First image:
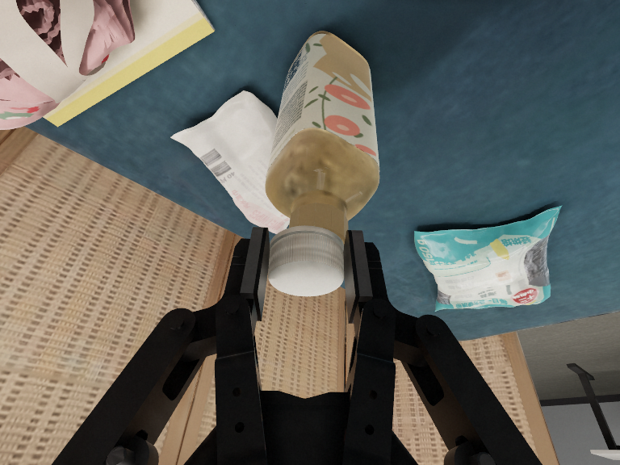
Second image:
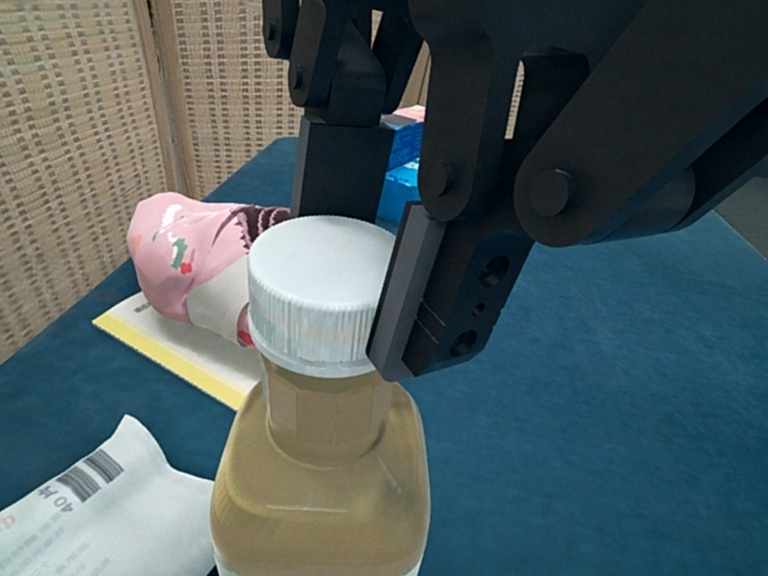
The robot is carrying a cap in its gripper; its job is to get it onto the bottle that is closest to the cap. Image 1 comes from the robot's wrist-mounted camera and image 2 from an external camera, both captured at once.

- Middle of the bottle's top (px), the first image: (317, 245)
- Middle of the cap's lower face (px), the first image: (306, 248)
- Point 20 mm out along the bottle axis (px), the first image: (315, 279)
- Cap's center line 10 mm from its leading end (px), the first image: (306, 265)
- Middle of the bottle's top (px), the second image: (330, 345)
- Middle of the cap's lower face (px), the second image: (330, 318)
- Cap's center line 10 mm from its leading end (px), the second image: (332, 285)
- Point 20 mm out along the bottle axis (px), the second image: (333, 274)
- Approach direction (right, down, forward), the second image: [-0.10, 0.82, 0.57]
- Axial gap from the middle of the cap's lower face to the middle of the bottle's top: 4 mm
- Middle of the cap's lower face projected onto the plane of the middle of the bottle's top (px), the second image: (329, 330)
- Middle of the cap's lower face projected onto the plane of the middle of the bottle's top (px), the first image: (307, 242)
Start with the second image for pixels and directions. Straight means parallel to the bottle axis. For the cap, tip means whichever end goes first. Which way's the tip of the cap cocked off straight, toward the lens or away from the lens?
Away
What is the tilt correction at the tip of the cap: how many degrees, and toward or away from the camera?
2.6° toward the camera
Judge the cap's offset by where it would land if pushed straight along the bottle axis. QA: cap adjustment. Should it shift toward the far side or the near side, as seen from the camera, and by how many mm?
Near side, 6 mm
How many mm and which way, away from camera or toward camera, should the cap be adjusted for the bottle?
6 mm toward the camera.
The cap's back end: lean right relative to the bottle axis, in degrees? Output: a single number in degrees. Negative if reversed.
+1.6
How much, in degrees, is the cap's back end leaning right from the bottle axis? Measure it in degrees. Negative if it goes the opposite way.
+1.6
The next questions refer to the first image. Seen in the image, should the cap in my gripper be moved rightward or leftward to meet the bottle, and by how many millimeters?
Rightward, 5 mm
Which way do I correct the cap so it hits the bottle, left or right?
right
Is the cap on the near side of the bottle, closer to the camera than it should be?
Yes
